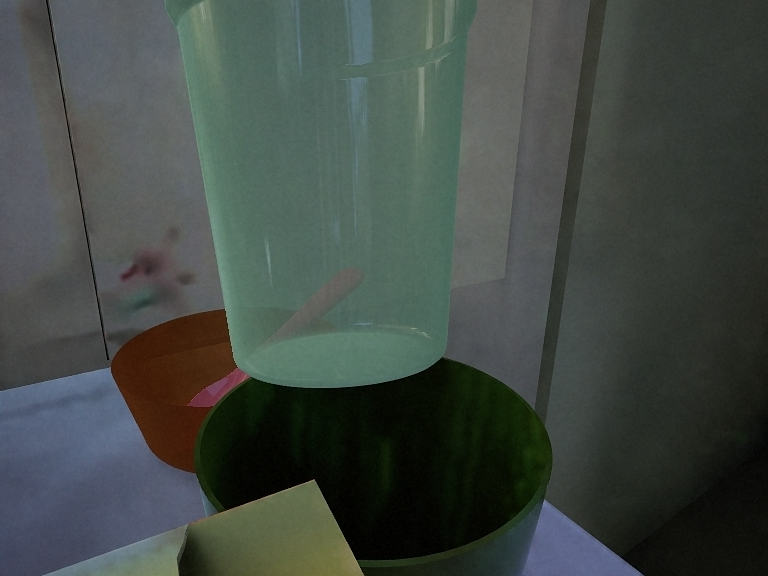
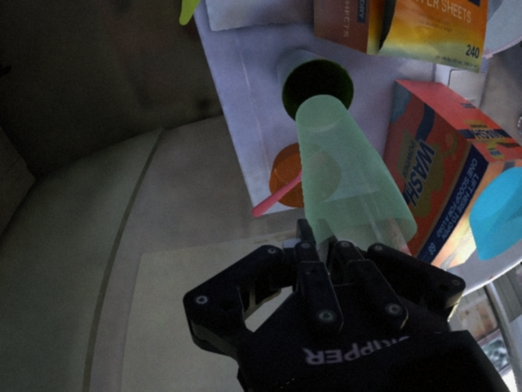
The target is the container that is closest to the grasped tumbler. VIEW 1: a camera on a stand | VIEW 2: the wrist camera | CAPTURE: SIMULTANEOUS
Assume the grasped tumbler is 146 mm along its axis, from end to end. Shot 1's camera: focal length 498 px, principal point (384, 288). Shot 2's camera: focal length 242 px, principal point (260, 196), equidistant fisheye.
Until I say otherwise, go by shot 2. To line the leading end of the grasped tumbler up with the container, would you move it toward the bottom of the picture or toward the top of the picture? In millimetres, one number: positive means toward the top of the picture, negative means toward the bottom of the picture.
20.0
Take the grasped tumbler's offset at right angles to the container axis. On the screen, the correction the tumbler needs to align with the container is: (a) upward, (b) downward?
(a) upward
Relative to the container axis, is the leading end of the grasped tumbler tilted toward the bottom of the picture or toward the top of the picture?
Up
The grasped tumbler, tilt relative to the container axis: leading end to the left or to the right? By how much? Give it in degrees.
1 degree right
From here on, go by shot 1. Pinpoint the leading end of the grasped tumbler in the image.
(342, 354)
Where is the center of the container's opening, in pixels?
(374, 422)
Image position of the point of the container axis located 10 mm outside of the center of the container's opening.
(375, 383)
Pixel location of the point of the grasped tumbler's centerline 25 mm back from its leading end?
(337, 257)
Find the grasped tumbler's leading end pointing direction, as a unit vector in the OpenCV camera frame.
[0.03, 0.99, 0.15]
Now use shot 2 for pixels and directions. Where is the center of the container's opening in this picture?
(319, 94)
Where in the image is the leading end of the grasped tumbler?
(320, 115)
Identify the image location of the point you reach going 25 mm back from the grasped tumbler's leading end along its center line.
(326, 130)
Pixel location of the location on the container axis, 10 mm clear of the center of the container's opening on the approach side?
(321, 98)
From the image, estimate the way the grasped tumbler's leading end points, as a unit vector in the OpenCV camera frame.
[-0.06, -0.81, 0.58]
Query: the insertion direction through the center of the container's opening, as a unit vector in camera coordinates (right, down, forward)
[-0.07, -0.70, 0.71]
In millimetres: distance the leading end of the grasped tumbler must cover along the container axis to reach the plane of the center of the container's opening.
8.1 mm
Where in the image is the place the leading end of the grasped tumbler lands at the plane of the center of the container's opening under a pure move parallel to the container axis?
(318, 112)
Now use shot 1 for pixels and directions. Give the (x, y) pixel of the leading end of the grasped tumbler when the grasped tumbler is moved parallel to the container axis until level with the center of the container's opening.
(342, 382)
